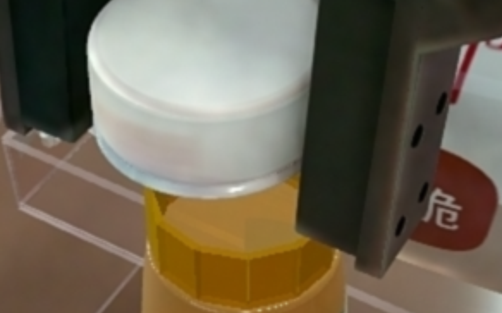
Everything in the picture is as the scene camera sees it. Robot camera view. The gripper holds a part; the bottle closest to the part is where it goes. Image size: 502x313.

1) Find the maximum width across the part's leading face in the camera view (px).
237
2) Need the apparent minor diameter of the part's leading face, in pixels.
156
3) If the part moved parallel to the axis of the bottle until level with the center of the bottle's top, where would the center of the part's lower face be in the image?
(212, 154)
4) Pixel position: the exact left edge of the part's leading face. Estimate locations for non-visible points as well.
(94, 118)
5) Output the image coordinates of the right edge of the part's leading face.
(330, 115)
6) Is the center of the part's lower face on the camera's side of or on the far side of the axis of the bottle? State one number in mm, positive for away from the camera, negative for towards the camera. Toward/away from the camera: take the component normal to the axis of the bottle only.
+7.3
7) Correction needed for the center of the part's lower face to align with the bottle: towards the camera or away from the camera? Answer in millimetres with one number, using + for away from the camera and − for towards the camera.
-7.3
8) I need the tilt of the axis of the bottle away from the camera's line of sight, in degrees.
45
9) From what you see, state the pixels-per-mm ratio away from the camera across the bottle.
4.3
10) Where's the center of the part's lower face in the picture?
(211, 117)
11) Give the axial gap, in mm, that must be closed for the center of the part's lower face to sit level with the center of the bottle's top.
8.4 mm
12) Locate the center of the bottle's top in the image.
(243, 184)
